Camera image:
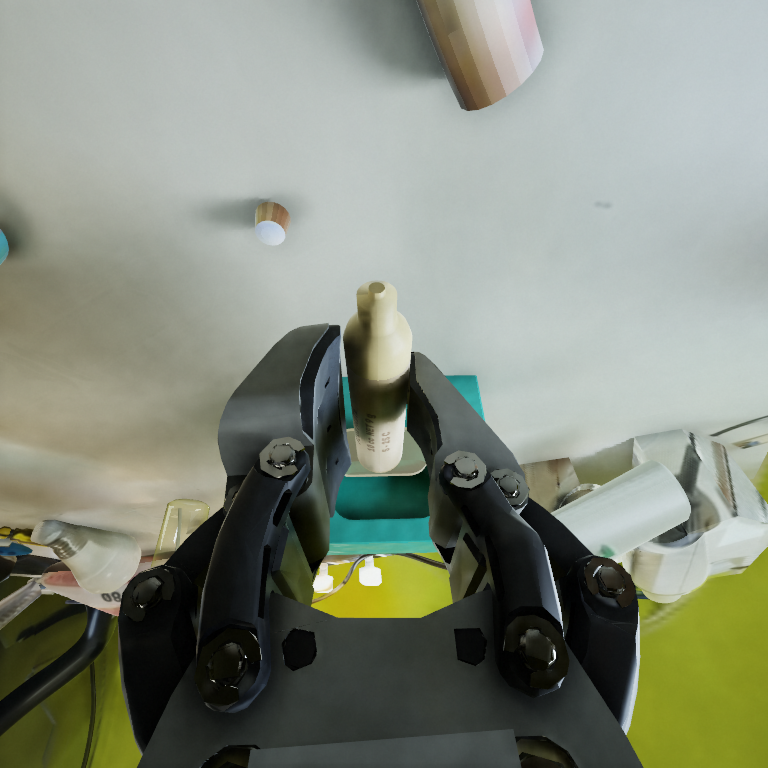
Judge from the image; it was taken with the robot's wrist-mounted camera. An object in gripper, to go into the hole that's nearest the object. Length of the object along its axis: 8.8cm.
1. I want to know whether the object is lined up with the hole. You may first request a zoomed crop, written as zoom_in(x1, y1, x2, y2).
zoom_in(240, 290, 580, 630)
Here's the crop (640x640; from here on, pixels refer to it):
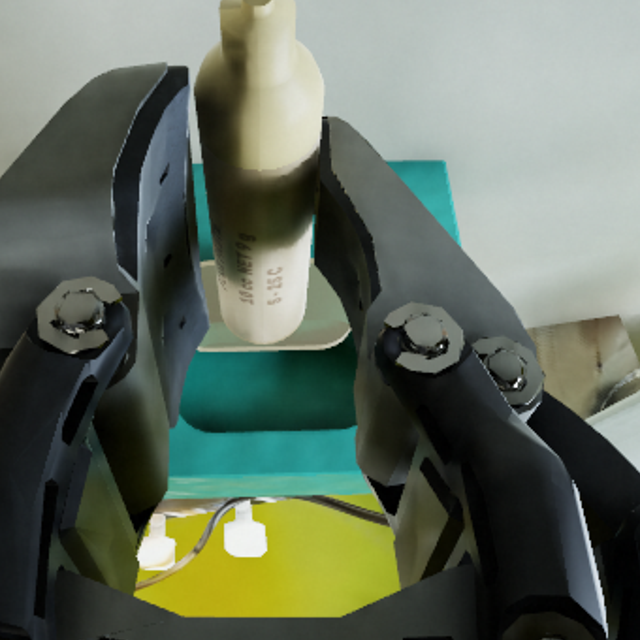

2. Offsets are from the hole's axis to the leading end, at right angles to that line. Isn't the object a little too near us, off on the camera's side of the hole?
No

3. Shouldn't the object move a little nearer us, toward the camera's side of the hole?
Yes
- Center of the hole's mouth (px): [275, 374]
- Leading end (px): [262, 305]
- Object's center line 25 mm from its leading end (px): [261, 249]
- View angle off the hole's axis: 20.0 degrees
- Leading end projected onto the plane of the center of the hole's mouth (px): [262, 307]
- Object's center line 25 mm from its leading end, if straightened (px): [262, 249]
